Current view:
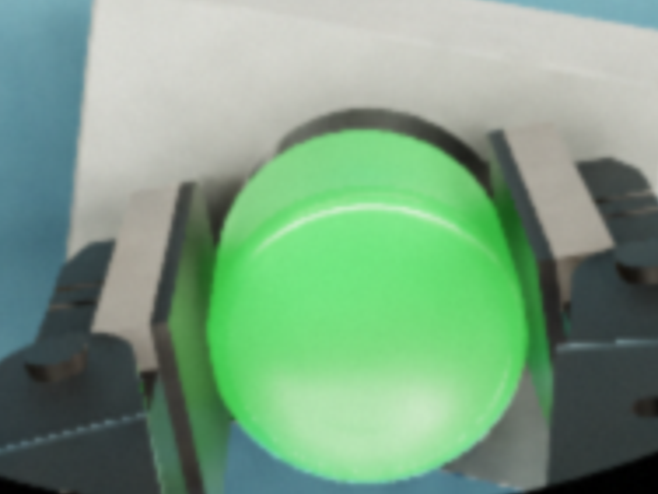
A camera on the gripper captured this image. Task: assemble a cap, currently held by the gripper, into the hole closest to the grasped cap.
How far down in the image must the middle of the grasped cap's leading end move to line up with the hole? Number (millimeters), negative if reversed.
0.2

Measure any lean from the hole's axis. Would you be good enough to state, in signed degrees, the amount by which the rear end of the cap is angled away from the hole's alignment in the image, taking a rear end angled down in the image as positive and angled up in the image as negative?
+4°

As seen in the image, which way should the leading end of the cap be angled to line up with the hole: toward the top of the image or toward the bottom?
bottom

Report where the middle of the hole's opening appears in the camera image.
(374, 251)

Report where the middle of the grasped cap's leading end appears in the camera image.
(362, 269)

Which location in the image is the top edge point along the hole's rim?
(376, 108)

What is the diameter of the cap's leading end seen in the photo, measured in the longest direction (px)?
291

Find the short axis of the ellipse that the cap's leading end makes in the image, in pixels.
269

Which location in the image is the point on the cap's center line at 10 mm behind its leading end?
(365, 307)

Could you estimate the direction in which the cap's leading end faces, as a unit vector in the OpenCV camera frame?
[0.01, -0.28, 0.96]

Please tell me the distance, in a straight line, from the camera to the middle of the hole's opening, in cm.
18.6 cm

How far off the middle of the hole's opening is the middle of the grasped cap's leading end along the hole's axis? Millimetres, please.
6.7 mm

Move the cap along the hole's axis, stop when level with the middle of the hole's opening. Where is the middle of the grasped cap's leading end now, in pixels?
(375, 250)
